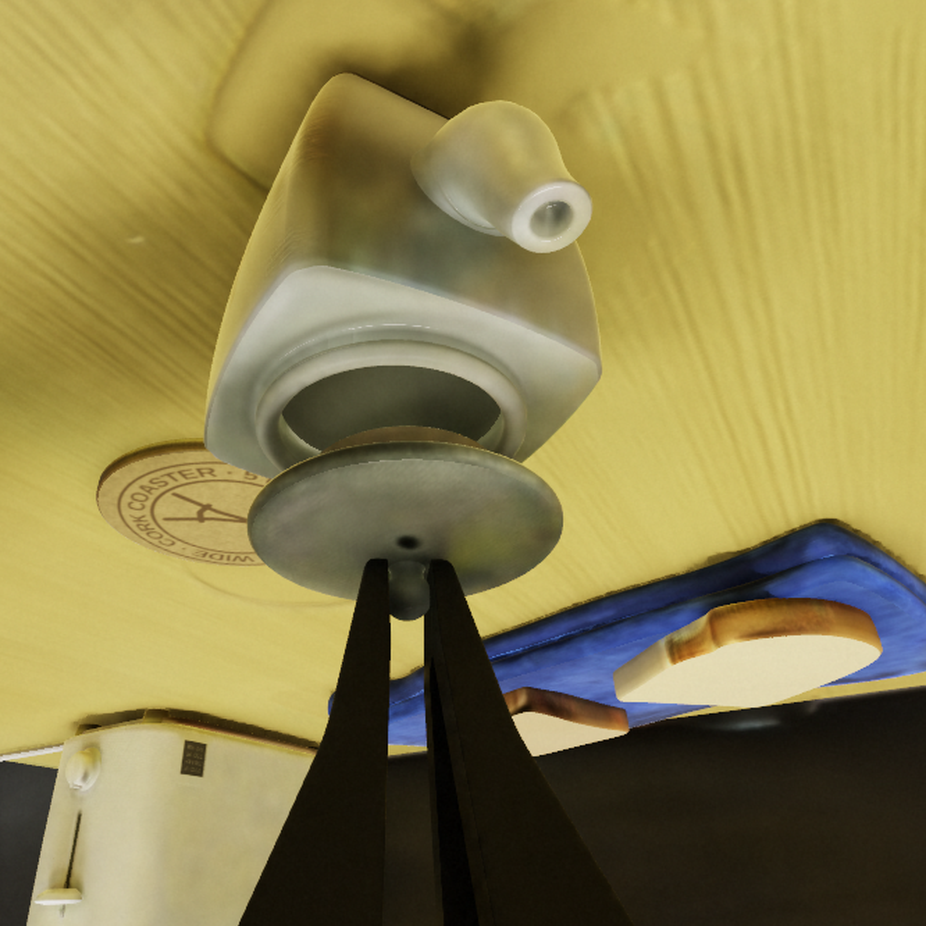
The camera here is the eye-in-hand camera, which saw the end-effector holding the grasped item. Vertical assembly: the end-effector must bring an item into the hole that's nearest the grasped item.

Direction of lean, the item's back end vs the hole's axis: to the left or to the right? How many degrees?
0°
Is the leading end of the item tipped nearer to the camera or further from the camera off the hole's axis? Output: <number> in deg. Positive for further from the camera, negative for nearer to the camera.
1
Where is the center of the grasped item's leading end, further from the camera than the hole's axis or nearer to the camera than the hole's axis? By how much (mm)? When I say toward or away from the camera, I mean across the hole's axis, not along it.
Further, 8.9 mm
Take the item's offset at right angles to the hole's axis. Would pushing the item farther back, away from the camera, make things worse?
Yes
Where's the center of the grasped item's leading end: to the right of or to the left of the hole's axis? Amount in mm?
Right, 2.0 mm
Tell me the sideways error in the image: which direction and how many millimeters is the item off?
Right, 2.0 mm
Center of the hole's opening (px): (392, 441)
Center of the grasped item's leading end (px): (404, 482)
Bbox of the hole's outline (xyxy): [276, 368, 507, 498]
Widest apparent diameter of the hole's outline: 231 px
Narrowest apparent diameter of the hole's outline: 130 px
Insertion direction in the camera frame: [-0.02, -0.85, 0.52]
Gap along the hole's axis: 3.2 mm
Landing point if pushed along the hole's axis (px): (404, 467)
